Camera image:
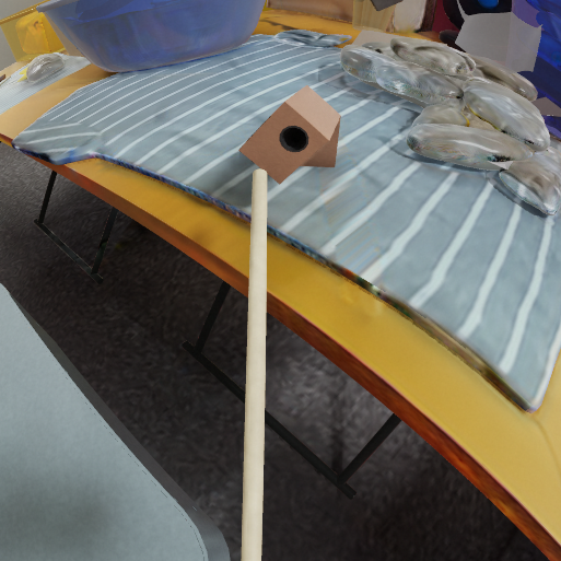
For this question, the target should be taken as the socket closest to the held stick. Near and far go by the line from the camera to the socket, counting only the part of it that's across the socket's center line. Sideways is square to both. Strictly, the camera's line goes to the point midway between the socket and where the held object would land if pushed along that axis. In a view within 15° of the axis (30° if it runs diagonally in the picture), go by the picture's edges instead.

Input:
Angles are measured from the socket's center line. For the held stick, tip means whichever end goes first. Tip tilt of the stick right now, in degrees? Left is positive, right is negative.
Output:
+22°

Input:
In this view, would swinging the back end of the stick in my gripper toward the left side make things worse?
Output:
No

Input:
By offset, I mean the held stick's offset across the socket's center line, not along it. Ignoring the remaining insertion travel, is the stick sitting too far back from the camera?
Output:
Yes.

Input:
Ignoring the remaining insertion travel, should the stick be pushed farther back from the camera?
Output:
No.

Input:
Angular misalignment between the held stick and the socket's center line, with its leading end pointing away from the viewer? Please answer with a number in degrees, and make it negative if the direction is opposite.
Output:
-11

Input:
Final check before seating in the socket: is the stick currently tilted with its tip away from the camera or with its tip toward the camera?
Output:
It is tilted with its tip 11° toward the camera.
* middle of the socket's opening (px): [293, 139]
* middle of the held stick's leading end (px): [260, 172]
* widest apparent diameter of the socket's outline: 26 px
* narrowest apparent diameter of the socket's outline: 22 px
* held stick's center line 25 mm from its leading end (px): [258, 229]
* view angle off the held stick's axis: 42°
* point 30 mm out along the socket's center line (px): [274, 165]
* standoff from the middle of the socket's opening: 19 mm
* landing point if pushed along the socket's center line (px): [273, 154]
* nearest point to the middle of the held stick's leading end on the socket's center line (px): [282, 154]
